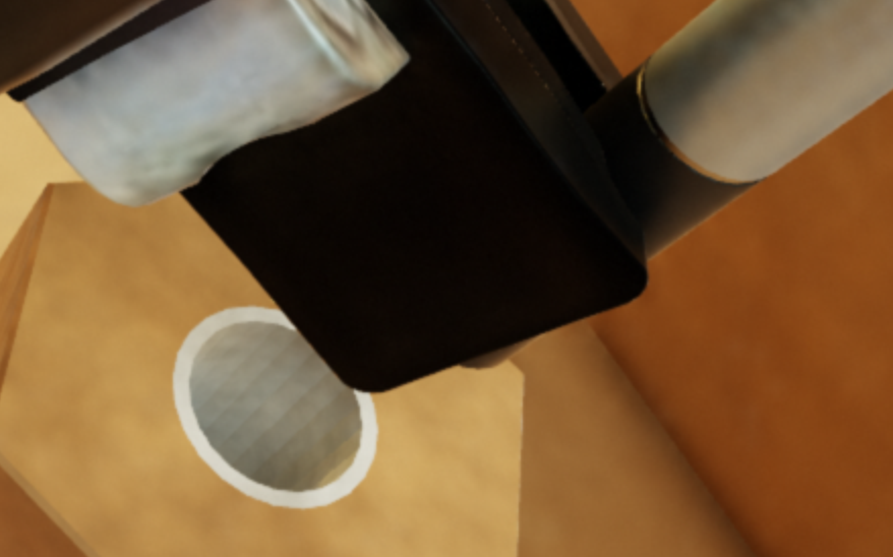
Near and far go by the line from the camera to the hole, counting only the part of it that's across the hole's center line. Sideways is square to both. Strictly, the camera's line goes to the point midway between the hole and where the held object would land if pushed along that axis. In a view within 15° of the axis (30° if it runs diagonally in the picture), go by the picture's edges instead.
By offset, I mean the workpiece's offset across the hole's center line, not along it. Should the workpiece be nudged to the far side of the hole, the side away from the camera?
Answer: No
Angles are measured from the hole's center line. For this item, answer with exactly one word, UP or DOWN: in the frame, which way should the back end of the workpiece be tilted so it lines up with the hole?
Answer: UP
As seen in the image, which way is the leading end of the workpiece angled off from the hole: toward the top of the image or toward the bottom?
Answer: top
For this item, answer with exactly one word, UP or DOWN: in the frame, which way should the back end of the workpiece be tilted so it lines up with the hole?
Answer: UP
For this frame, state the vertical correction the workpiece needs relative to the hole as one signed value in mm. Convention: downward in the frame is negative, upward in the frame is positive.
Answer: +4 mm
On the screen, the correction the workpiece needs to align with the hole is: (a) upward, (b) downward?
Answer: (a) upward
